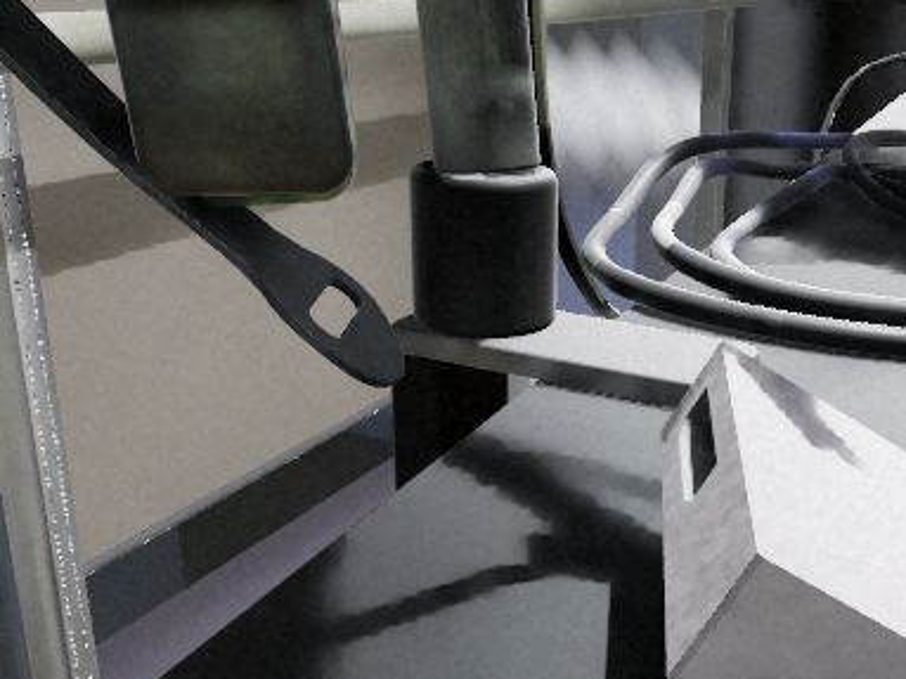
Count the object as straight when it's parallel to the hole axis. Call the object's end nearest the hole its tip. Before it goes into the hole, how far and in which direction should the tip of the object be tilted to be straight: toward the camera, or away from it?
7° toward the camera
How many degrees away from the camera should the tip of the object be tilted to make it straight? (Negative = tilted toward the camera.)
-7°
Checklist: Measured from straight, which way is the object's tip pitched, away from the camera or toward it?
The tip is pitched 7° away from the camera.
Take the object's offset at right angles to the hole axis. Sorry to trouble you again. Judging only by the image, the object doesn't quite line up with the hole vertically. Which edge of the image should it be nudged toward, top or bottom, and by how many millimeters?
Top, 10.4 mm
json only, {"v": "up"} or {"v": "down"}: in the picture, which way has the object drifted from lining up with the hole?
{"v": "down"}
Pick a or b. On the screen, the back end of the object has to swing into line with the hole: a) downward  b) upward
a
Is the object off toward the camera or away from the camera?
away from the camera
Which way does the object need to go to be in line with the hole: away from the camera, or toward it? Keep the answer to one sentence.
It needs to go toward the camera.
